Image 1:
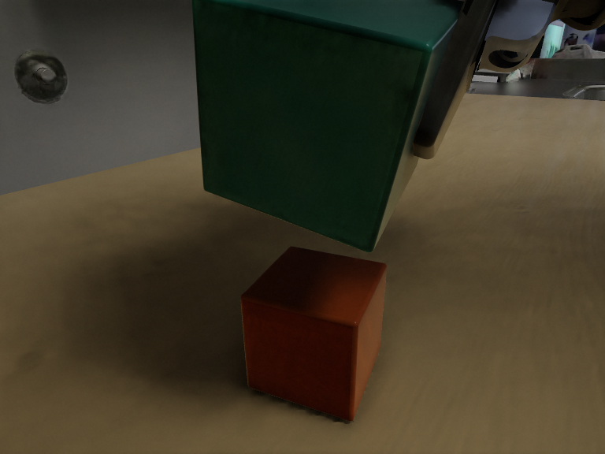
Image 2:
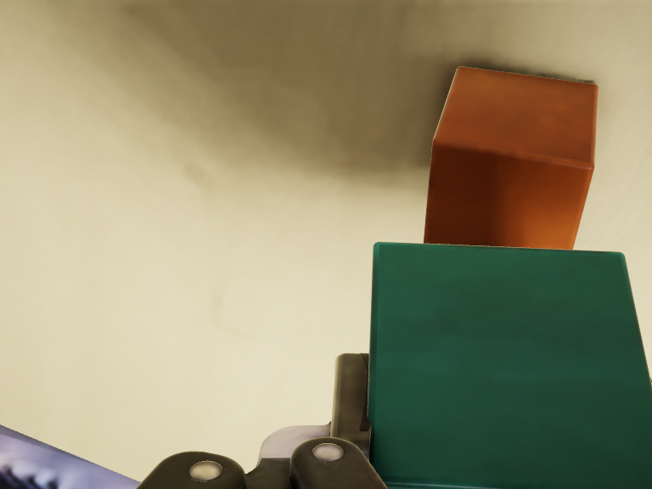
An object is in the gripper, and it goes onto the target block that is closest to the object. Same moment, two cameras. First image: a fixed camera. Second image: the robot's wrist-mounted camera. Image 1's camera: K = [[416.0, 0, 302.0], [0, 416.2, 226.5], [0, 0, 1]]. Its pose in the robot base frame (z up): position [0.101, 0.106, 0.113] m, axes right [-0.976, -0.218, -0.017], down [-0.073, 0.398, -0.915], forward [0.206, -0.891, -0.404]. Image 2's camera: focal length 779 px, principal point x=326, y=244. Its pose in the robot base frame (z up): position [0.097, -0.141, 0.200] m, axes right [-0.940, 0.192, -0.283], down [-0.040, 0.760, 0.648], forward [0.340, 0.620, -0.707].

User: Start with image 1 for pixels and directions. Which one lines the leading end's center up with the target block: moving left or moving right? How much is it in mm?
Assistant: 0 mm

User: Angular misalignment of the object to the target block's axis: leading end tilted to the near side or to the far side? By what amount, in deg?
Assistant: 15° to the far side

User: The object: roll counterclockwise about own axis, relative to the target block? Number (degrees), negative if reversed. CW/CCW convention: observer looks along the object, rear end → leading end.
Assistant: -1

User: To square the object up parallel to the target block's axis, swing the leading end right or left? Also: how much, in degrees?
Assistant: 7° right

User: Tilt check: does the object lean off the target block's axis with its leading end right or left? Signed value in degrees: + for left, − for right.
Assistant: 7
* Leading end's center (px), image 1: x=318, y=179
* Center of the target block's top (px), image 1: x=317, y=277
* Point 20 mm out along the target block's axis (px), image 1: x=317, y=223
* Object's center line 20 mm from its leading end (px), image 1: x=326, y=118
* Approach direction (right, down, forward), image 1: [0.02, 0.91, 0.40]
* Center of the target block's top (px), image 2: x=501, y=214
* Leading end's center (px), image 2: x=482, y=307
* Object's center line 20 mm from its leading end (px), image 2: x=486, y=388
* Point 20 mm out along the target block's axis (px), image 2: x=490, y=266
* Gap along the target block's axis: 35 mm
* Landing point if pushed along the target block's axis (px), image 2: x=501, y=213
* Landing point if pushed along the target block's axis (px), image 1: x=318, y=276
